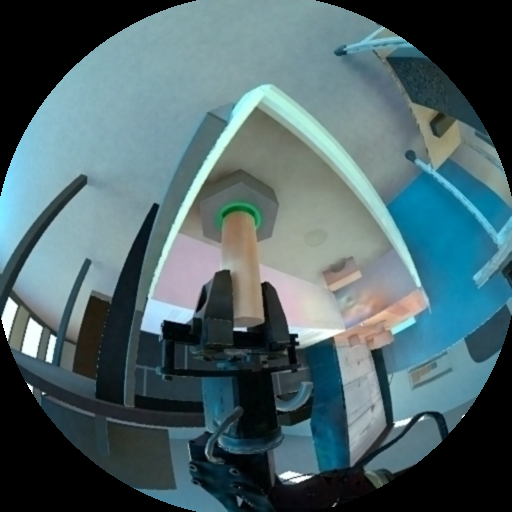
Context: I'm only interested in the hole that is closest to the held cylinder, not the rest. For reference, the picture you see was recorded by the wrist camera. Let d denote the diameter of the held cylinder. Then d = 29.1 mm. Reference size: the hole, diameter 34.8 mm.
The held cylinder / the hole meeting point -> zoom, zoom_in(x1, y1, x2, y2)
zoom_in(140, 130, 330, 320)
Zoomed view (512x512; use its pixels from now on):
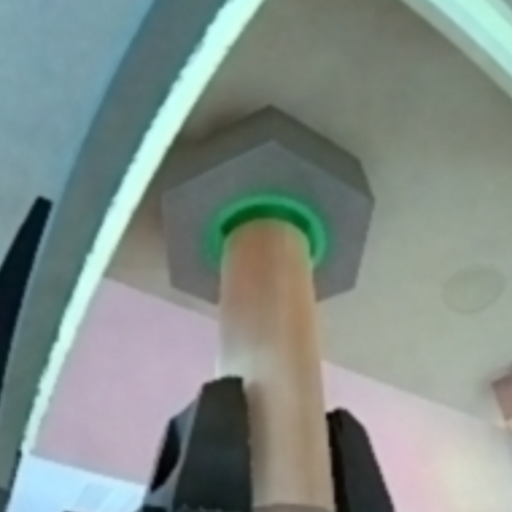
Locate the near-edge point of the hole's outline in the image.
(264, 203)
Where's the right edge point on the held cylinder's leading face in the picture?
(309, 249)
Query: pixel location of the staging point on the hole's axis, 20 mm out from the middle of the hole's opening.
(268, 285)
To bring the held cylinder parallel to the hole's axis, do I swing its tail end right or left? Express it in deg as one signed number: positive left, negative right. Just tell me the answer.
-1
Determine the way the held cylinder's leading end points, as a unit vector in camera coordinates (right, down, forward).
[-0.07, -0.82, 0.57]
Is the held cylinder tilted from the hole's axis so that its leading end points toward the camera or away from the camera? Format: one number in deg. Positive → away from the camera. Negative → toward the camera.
-6
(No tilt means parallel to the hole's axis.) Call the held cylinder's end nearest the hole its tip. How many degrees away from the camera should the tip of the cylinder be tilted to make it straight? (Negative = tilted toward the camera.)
6°
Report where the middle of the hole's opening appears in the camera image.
(266, 245)
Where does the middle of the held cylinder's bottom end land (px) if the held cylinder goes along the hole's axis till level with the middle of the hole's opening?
(266, 245)
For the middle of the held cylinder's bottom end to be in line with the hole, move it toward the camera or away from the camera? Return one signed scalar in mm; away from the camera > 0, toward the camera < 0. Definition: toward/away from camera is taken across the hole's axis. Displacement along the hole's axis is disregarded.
0.4
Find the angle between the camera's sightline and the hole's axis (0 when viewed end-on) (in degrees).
38
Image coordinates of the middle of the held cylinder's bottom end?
(266, 251)
